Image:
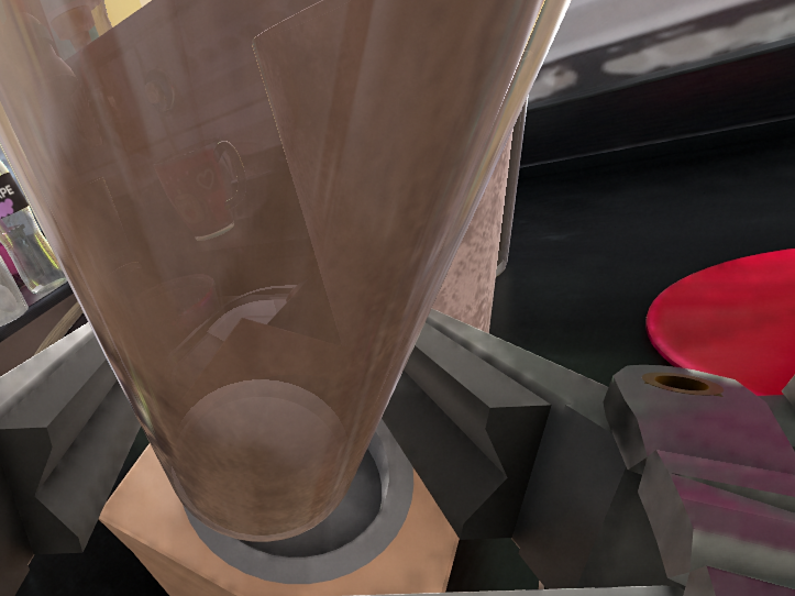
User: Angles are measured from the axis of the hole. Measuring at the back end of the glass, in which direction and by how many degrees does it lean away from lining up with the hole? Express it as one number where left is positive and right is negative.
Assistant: -4°
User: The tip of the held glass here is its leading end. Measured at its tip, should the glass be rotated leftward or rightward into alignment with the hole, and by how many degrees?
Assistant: Rightward, 4°
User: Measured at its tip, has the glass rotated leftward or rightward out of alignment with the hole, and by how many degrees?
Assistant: Leftward, 4°
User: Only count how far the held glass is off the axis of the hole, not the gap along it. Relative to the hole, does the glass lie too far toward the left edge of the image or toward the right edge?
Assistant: It lies too far toward the left edge.
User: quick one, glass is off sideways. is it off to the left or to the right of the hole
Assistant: to the left
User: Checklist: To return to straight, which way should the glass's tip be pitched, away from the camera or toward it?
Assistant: The tip should be pitched 4° away from the camera.
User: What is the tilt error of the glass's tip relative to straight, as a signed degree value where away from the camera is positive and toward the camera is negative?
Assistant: -4°
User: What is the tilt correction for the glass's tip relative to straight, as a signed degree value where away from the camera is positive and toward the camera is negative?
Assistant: +4°
